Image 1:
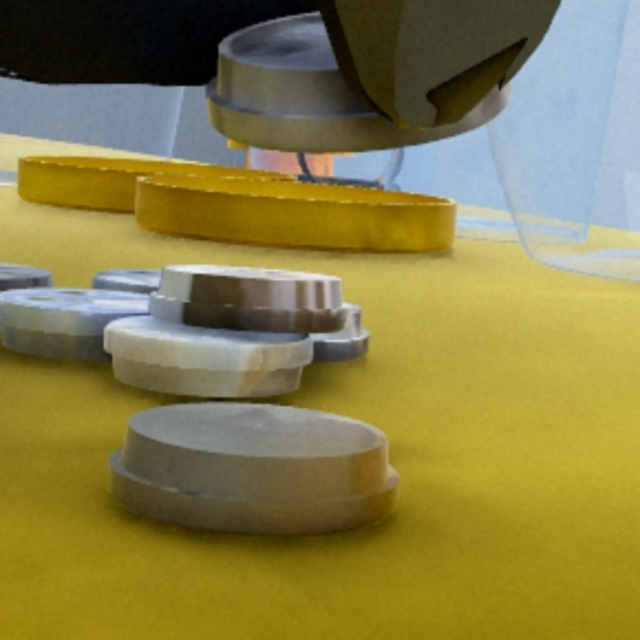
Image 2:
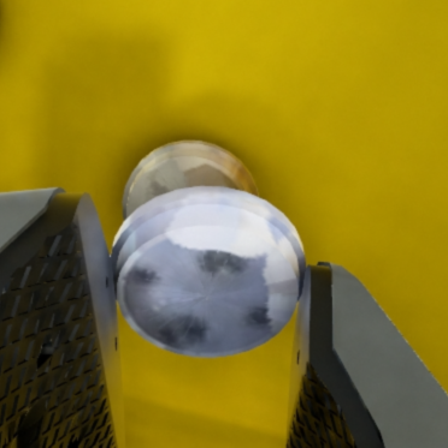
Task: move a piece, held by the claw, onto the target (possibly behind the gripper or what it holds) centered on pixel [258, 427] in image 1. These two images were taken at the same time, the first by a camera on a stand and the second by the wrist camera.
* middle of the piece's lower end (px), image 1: (360, 111)
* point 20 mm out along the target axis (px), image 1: (272, 202)
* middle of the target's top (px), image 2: (188, 216)
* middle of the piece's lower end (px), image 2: (207, 261)
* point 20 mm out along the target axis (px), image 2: (175, 264)
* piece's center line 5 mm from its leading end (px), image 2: (207, 288)
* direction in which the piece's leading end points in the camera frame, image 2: [0.01, -0.54, 0.84]
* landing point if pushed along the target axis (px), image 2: (218, 194)
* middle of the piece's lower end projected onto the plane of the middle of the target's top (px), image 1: (337, 433)

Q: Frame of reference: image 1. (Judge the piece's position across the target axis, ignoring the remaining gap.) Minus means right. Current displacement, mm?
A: -7.1 mm

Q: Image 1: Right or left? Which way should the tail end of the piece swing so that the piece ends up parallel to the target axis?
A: right

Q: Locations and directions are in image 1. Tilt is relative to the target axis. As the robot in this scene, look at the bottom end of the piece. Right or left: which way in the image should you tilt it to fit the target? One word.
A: left

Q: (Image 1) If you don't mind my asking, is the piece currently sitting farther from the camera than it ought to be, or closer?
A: closer

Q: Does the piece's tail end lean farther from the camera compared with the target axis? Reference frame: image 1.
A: no

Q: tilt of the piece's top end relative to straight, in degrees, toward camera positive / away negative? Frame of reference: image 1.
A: +15°
